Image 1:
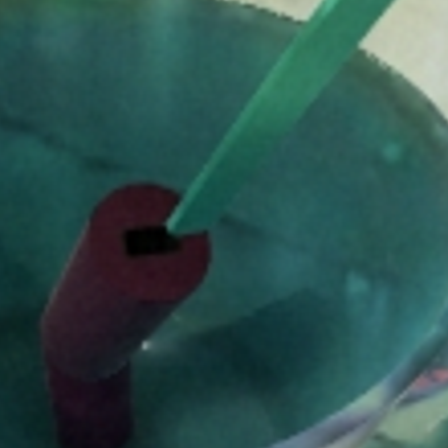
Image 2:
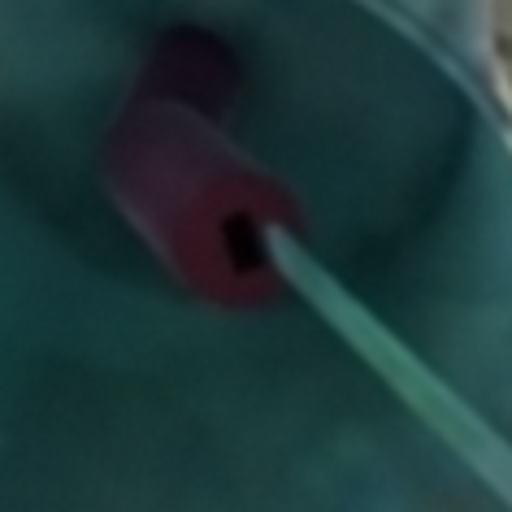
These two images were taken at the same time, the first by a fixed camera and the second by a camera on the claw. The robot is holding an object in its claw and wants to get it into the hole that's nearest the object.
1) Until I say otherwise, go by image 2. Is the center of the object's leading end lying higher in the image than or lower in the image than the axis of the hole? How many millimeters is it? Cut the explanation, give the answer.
1.7 mm higher
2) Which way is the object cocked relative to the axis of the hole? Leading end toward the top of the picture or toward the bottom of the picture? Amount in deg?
0.1° down
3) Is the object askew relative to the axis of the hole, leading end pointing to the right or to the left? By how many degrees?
0.6° left
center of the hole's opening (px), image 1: [151, 240]
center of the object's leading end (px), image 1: [187, 227]
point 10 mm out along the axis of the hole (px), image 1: [180, 200]
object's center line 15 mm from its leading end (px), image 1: [244, 156]
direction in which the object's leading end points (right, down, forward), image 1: [-0.46, 0.51, 0.73]
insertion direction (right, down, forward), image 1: [-0.46, 0.52, 0.72]
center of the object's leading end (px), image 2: [276, 245]
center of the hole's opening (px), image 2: [242, 242]
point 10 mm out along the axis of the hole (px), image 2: [272, 272]
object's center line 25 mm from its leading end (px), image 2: [368, 328]
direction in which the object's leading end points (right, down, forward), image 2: [-0.31, -0.07, 0.95]
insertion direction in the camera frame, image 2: [-0.30, -0.08, 0.95]
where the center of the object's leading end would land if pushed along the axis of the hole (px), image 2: [255, 225]
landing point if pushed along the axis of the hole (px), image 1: [165, 255]
